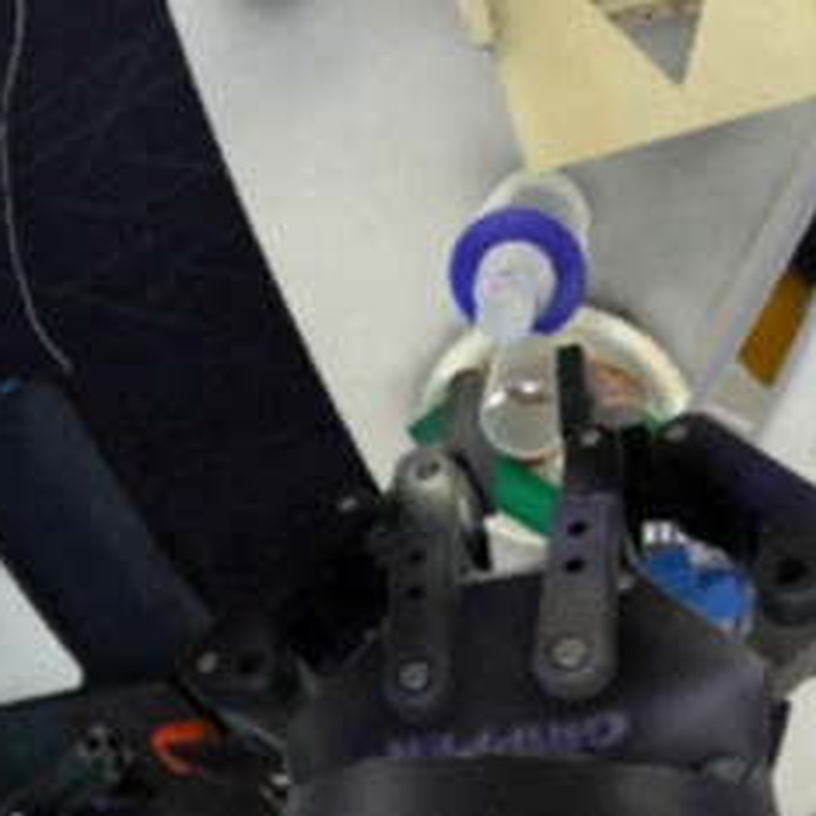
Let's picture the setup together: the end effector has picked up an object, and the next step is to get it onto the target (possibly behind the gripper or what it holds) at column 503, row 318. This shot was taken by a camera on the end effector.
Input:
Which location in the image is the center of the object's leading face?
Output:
(533, 371)

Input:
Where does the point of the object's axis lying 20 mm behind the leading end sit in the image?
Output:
(528, 400)

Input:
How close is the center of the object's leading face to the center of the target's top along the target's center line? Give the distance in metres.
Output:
Hard to tell at this size: about 0.0000 to 0.0230 m. A closer look would help.

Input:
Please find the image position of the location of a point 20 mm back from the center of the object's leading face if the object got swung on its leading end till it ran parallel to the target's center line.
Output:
(528, 398)

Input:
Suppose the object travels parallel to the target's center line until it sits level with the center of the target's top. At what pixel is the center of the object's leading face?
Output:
(537, 351)

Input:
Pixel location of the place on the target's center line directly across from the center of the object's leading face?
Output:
(497, 336)

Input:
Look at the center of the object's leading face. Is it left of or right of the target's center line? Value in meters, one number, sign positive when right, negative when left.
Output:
+0.0126

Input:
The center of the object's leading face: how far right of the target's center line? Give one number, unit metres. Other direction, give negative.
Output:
+0.0126

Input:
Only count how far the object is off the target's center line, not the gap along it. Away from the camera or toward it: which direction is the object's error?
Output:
Away from the camera.
